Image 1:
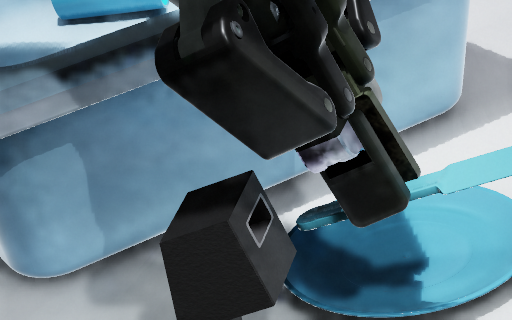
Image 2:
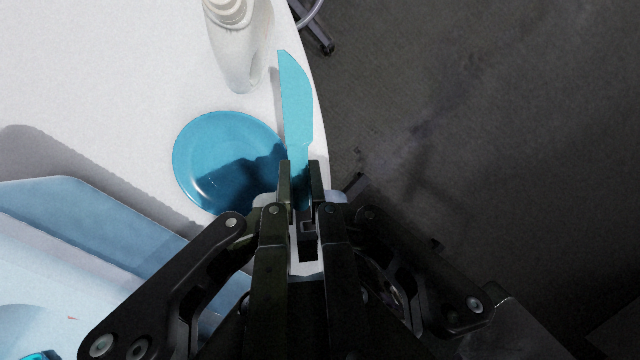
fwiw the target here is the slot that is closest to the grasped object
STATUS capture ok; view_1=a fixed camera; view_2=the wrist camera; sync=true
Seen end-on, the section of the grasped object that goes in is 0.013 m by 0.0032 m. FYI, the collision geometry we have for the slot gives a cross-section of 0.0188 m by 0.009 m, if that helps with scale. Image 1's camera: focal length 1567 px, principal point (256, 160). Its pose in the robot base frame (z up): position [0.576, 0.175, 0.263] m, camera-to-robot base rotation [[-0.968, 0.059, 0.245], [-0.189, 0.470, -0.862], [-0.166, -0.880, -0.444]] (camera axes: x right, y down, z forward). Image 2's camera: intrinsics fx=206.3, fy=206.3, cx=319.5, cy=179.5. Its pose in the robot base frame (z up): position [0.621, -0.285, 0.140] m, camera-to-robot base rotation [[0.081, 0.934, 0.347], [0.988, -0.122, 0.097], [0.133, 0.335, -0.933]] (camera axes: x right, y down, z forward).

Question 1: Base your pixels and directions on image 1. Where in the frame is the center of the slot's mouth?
(260, 220)

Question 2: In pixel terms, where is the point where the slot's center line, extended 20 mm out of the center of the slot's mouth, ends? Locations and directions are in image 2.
(314, 206)

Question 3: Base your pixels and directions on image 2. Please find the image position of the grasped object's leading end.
(300, 210)

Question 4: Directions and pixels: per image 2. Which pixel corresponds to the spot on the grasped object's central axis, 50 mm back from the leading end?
(297, 151)

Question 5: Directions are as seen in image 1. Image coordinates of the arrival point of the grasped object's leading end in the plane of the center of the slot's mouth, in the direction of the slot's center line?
(279, 229)

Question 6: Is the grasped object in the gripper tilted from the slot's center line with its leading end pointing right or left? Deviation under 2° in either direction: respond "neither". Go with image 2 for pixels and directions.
neither

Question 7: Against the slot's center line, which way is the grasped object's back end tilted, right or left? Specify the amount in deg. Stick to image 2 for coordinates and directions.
right, 1°

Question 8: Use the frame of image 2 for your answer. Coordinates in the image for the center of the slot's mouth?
(315, 225)

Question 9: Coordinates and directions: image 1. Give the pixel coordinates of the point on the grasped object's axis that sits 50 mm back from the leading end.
(429, 184)

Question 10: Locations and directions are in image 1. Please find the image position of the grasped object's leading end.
(297, 222)

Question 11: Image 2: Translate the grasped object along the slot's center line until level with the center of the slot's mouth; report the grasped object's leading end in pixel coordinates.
(301, 216)

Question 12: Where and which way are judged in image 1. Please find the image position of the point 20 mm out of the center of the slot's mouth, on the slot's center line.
(311, 203)

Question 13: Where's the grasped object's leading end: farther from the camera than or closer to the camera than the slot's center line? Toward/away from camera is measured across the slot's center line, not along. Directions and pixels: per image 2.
farther

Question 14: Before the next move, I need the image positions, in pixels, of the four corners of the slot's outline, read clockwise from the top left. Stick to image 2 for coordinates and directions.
(302, 222), (326, 219), (328, 228), (303, 231)

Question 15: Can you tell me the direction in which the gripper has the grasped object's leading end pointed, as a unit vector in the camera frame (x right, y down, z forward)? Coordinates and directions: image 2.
[-0.01, 0.81, 0.59]

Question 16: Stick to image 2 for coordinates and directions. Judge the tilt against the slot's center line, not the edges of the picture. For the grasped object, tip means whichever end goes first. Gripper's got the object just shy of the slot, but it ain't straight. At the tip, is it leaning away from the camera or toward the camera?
Toward

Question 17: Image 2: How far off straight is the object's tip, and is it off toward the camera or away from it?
2°, toward the camera

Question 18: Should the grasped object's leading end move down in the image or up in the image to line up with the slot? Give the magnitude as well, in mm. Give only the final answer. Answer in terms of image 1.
up, 5 mm
